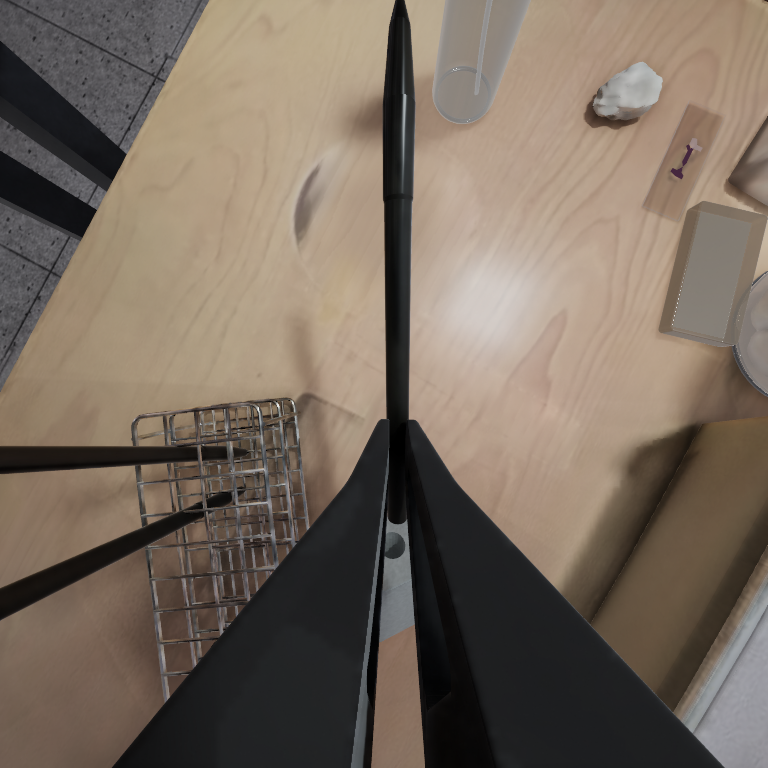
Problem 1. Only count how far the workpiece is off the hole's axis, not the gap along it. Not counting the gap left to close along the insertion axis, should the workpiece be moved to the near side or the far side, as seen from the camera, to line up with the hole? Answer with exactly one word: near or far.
far

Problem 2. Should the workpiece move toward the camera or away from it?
away

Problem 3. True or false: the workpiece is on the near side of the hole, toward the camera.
True

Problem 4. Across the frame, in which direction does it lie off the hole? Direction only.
right

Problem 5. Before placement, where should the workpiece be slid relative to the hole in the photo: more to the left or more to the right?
It should be slid more to the left.

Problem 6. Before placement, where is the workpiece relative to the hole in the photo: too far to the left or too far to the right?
It's too far to the right.

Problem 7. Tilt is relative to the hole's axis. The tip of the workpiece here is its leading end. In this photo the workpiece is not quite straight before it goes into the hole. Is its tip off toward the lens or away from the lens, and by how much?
Toward the lens, 13.8°

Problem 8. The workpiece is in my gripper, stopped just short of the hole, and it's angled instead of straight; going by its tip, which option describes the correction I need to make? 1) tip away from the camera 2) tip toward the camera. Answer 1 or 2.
1

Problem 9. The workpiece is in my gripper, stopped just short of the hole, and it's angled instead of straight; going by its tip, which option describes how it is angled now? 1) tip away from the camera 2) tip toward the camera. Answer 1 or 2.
2
